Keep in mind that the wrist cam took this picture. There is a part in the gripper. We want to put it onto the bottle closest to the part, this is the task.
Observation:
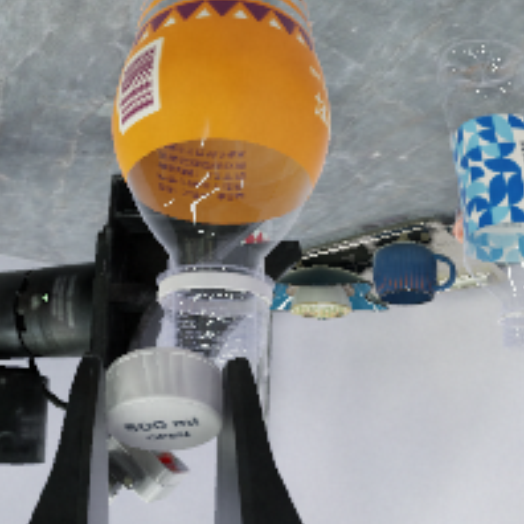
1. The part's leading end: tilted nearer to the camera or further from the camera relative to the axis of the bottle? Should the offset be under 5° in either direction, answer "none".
further
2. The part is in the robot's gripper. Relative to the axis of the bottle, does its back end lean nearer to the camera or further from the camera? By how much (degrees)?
nearer, 26°
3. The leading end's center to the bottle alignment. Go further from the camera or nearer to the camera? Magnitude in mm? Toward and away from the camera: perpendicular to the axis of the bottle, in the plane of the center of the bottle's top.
Hard to tell from this view: somewhere between 16 mm nearer and 2 mm further. A closer look or another angle would help.
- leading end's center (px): [164, 380]
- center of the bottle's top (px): [213, 355]
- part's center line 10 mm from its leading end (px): [163, 414]
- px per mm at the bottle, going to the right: 3.9
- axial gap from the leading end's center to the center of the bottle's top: 7 mm
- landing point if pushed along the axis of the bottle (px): [165, 353]
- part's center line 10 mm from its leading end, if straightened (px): [162, 419]
